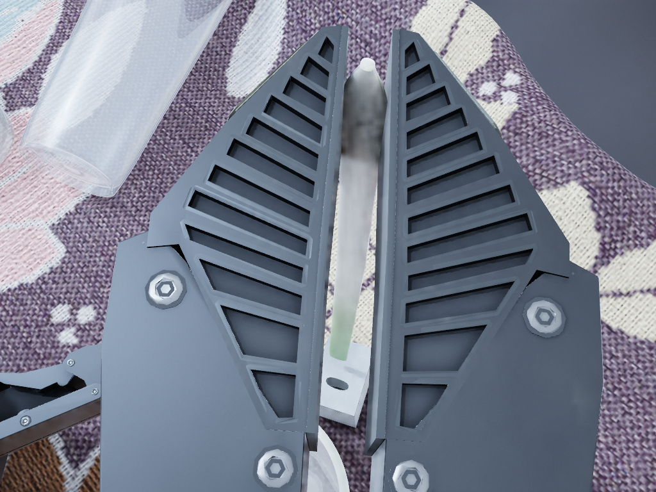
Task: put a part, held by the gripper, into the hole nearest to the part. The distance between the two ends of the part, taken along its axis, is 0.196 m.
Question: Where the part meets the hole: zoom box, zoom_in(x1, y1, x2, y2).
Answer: zoom_in(290, 320, 390, 420)
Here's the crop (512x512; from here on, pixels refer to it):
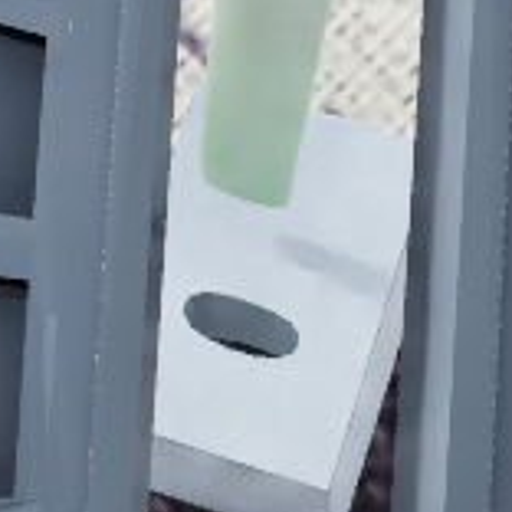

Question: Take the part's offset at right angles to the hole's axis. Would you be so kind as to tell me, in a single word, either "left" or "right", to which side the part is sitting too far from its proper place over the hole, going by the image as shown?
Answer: right

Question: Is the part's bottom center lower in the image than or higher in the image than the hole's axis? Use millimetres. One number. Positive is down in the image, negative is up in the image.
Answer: -9.4

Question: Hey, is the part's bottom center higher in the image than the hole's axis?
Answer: yes

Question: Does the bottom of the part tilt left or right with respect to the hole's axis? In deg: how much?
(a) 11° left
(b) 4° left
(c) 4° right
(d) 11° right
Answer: b

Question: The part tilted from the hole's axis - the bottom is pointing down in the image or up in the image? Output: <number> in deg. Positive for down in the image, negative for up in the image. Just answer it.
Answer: 0

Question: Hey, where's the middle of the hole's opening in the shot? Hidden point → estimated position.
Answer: [240, 325]

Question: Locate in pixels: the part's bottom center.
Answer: [243, 190]

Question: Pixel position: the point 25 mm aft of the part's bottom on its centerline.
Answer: [250, 117]

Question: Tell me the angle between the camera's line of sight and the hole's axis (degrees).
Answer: 11

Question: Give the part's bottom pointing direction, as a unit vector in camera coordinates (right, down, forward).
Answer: [-0.01, 0.40, 0.92]

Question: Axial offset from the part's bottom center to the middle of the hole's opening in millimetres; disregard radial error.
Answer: Hard to tell when looking along the axis: probably 0 to 25 mm. A side view would help.

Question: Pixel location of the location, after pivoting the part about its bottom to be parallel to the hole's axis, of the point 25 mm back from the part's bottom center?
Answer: [229, 116]

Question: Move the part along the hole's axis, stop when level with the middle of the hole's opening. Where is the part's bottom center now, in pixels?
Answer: [248, 222]
